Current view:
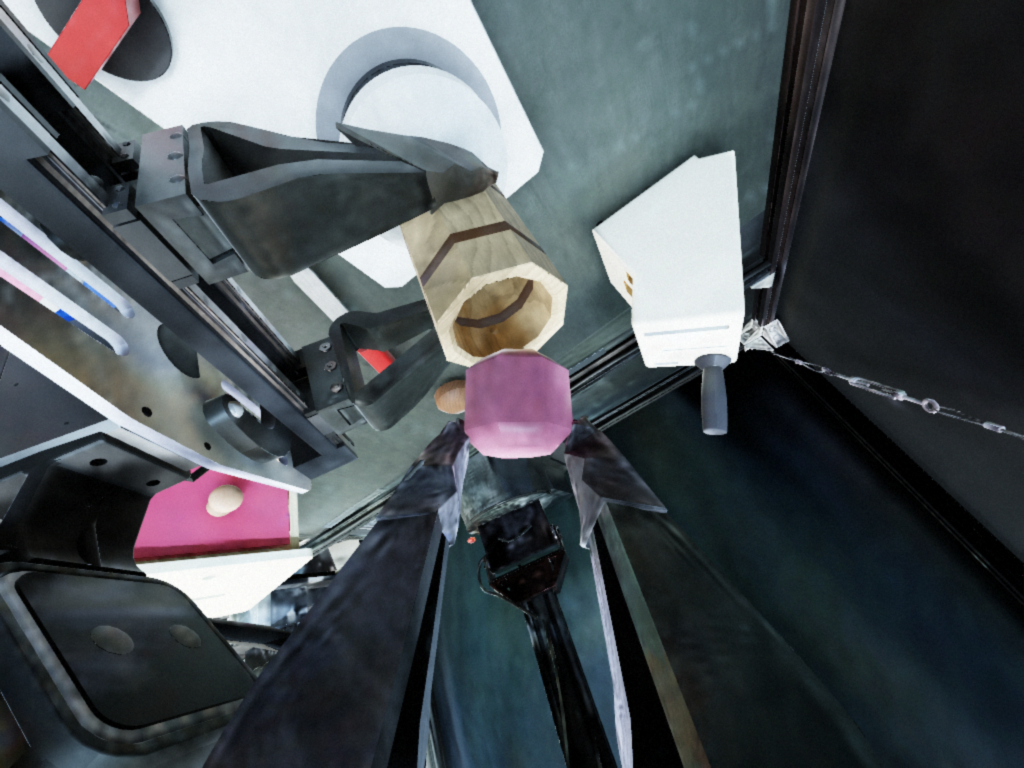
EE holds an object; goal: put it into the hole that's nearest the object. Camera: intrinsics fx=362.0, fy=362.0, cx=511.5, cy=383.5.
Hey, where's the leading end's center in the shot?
(515,363)
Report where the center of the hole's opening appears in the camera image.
(506,323)
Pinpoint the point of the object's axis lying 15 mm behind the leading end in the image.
(517,414)
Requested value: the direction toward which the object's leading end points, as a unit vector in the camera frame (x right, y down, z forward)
[-0.02, -0.93, 0.36]
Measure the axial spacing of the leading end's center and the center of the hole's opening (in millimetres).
18
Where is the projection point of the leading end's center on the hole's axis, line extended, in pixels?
(527,366)
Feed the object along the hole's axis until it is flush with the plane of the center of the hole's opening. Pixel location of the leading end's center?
(494,319)
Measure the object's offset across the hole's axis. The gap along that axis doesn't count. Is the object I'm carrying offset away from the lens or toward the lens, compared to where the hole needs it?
It's offset toward the lens.
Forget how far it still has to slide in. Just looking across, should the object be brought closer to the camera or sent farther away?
farther away
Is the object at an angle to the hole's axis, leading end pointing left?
no
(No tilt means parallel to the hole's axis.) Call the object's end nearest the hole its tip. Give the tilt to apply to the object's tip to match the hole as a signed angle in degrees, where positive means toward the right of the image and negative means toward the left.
-22°
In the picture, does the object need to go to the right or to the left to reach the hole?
It needs to go to the right.
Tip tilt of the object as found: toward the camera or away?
As found, the tip is tilted 8° toward the camera.
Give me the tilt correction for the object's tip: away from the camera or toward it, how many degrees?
Away from the camera, 8°
